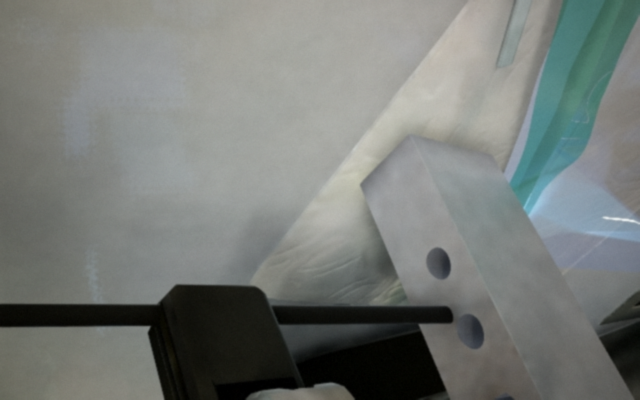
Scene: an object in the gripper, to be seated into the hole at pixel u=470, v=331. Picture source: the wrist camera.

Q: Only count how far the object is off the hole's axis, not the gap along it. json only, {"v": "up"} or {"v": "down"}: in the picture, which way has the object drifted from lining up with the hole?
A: {"v": "up"}
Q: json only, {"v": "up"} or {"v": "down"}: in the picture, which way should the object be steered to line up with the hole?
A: {"v": "down"}
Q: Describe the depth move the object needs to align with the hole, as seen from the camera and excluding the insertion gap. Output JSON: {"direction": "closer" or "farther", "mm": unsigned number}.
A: {"direction": "closer", "mm": 7.0}
